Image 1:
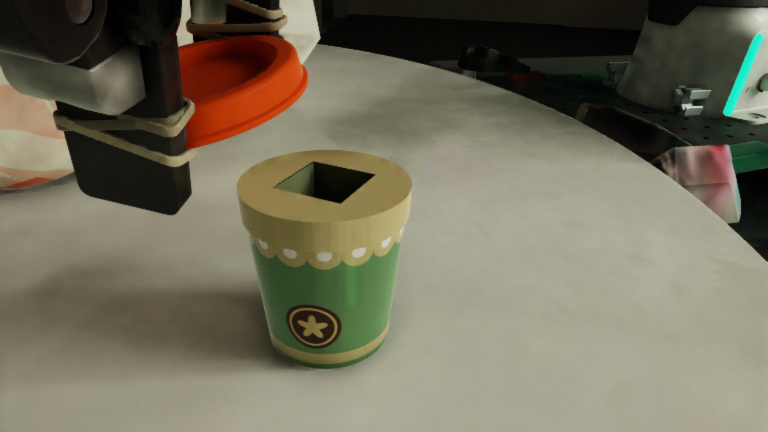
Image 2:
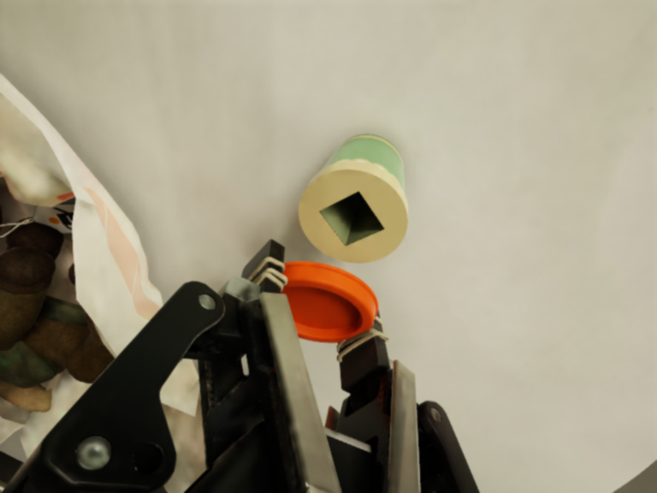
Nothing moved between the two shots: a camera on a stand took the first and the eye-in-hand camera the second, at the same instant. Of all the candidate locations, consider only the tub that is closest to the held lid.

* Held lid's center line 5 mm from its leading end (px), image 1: [195, 80]
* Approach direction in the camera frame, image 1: [-0.03, 0.88, 0.47]
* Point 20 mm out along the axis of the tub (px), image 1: [323, 107]
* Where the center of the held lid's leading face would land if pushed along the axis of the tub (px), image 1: [214, 185]
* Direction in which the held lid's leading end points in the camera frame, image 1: [0.15, 0.80, 0.58]
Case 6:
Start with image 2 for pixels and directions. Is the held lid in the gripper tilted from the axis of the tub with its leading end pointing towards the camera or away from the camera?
Towards
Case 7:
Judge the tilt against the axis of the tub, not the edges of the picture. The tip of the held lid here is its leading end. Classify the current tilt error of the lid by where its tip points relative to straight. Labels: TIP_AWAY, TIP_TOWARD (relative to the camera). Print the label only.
TIP_TOWARD
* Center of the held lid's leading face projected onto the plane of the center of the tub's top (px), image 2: [328, 266]
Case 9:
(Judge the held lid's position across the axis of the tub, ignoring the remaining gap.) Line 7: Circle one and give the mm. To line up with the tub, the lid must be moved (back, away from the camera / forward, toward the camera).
Forward, toward the camera, 29 mm
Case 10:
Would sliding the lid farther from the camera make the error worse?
Yes
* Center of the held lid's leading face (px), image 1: [202, 100]
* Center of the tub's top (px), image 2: [351, 220]
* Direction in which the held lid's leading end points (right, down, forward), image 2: [0.17, -0.76, 0.63]
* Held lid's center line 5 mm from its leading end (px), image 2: [314, 309]
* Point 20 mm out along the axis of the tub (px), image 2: [343, 248]
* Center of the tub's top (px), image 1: [325, 180]
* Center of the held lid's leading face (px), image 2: [317, 299]
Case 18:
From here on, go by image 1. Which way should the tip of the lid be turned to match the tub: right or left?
Left
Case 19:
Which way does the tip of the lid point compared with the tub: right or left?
Right
